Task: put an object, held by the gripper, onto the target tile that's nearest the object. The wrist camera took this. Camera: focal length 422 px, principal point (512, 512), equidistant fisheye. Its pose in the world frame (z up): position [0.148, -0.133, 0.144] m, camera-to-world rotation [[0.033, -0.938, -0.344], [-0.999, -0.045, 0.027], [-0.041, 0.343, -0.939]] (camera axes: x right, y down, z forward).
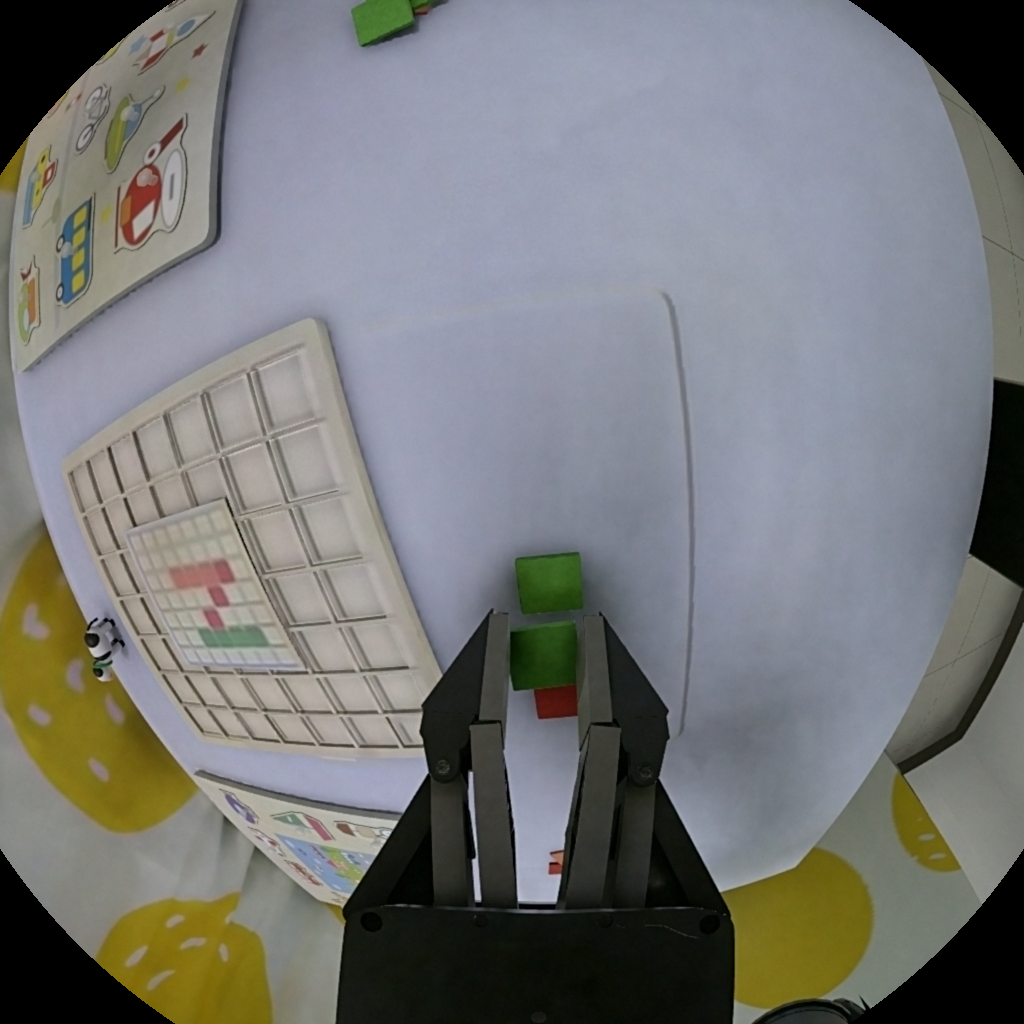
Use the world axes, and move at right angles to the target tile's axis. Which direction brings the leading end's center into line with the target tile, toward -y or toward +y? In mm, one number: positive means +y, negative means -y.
-3
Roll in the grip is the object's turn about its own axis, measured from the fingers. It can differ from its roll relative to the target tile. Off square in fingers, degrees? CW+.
-10°
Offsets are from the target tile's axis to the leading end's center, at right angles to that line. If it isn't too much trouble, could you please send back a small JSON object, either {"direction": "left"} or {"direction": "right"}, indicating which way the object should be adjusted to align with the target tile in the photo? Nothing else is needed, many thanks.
{"direction": "right"}
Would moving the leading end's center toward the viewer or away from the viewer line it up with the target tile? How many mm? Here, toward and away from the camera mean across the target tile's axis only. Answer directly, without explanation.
toward, 13 mm
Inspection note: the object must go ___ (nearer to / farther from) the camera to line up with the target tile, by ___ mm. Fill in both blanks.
Nearer to, 13 mm
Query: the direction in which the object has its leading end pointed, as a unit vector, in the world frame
[-0.15, -0.02, -0.99]
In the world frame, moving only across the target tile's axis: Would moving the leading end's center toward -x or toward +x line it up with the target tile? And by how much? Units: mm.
+x, 14 mm
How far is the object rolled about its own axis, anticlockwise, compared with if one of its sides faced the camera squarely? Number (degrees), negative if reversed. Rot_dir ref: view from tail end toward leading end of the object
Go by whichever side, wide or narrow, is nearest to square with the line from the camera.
6
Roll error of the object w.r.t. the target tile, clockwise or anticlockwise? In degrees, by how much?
anticlockwise, 3°
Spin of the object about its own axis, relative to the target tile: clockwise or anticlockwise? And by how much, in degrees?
anticlockwise, 3°
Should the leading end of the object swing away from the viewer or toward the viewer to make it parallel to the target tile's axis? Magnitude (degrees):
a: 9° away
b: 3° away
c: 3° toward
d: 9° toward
d
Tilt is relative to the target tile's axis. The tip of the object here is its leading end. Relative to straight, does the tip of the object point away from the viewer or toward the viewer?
away
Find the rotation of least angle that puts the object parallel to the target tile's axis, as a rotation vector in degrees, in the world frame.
[1, -9, 0]
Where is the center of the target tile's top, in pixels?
(550, 586)
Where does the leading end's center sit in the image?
(543, 655)
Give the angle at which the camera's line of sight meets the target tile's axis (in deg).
30°
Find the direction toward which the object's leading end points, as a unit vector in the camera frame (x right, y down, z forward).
[0.05, -0.20, 0.98]
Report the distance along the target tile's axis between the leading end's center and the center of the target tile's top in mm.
27 mm
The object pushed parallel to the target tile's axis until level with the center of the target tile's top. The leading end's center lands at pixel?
(541, 614)
